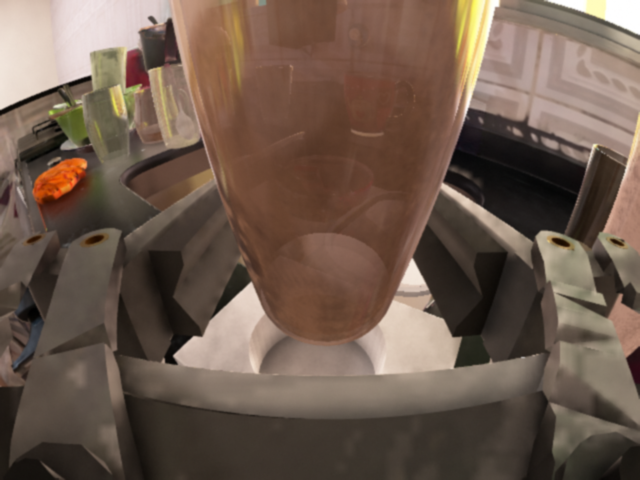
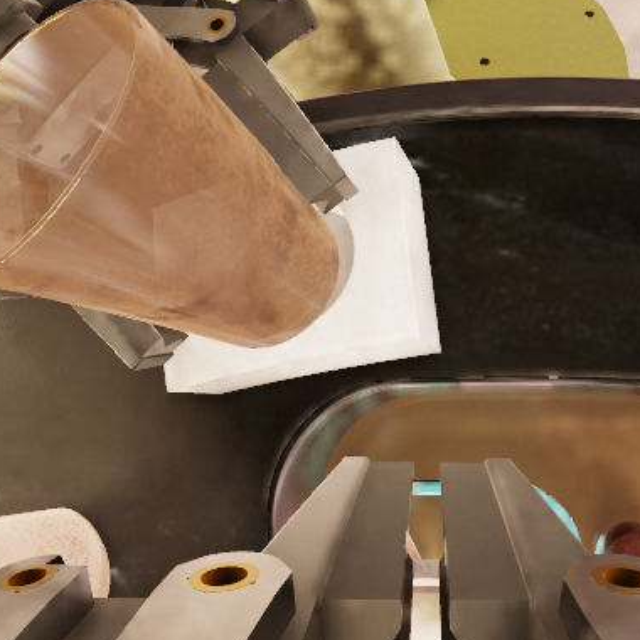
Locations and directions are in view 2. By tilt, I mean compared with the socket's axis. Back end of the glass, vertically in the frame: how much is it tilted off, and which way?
7.8°, up
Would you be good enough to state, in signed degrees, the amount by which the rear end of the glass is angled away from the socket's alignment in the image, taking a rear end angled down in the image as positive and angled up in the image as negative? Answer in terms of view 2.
-7.8°
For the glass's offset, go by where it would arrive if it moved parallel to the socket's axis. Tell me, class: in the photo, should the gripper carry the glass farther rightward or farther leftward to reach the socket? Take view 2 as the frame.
It should carry it farther leftward.
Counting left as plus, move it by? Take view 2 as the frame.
6 mm
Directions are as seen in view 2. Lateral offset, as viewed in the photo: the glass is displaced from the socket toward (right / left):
Right
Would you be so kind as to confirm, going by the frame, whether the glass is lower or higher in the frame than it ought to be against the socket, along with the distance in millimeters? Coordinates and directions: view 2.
Lower, 12 mm
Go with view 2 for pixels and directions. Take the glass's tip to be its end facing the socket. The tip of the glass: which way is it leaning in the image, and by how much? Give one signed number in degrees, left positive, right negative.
-4.8°
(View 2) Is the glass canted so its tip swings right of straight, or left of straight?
Right
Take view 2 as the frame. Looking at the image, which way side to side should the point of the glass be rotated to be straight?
Left
